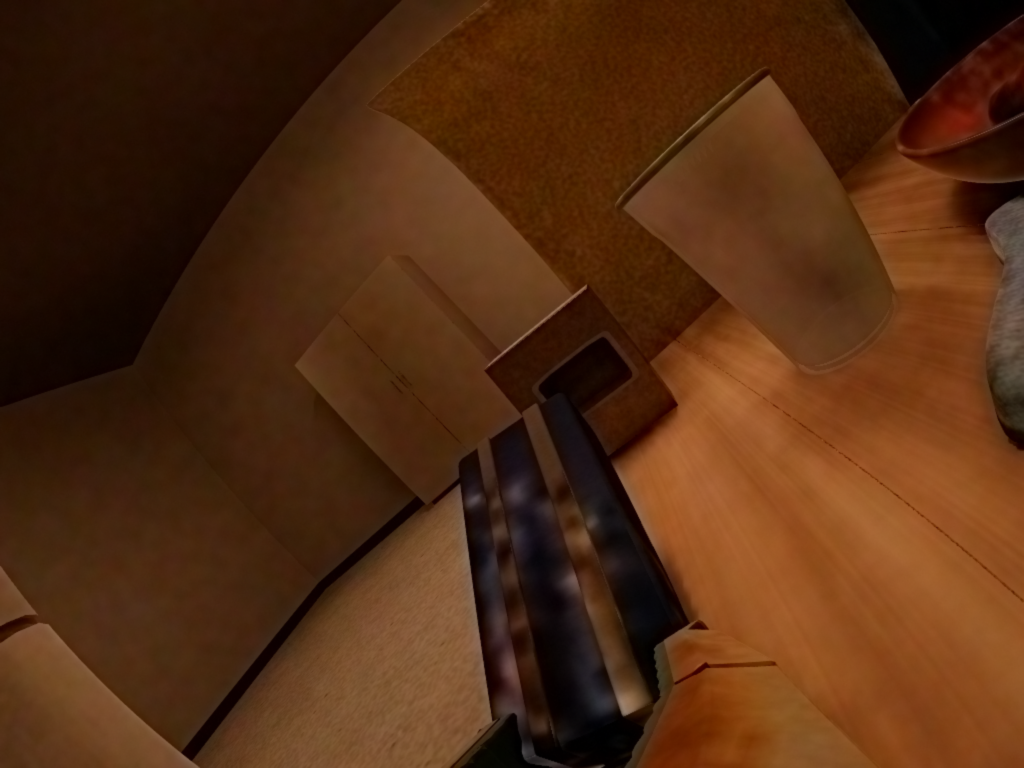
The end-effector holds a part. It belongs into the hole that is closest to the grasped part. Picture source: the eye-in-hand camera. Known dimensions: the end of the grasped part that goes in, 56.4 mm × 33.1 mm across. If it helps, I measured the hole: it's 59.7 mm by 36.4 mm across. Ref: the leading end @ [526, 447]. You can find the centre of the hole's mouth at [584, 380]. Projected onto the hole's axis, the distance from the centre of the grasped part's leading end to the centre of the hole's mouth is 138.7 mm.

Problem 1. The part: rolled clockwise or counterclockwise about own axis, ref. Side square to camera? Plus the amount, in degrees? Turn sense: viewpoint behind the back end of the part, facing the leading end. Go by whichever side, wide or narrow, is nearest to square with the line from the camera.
Counterclockwise, 20°
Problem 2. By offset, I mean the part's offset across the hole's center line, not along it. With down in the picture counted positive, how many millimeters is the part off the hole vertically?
-3.2 mm
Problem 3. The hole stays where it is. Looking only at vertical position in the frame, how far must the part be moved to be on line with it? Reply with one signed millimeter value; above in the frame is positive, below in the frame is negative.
-3.2 mm
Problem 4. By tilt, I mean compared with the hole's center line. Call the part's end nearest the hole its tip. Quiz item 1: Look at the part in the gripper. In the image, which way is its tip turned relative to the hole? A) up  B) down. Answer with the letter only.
A
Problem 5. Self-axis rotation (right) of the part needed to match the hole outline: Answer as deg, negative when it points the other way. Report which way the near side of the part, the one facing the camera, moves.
-5
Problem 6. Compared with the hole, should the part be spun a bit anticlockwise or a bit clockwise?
anticlockwise
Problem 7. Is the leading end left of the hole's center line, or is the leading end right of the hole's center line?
Left
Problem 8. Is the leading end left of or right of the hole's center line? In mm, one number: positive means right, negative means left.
-22.4
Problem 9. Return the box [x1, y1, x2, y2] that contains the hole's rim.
[535, 334, 634, 425]
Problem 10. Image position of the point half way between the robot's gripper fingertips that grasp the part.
[615, 707]
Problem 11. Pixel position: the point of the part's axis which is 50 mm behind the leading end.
[550, 522]
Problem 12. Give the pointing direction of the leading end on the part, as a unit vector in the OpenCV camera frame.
[-0.15, -0.45, 0.88]
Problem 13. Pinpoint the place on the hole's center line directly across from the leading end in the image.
[577, 456]
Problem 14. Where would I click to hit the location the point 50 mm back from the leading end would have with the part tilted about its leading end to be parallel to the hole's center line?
[507, 497]
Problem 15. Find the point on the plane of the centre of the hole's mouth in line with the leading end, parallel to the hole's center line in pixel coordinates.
[552, 375]
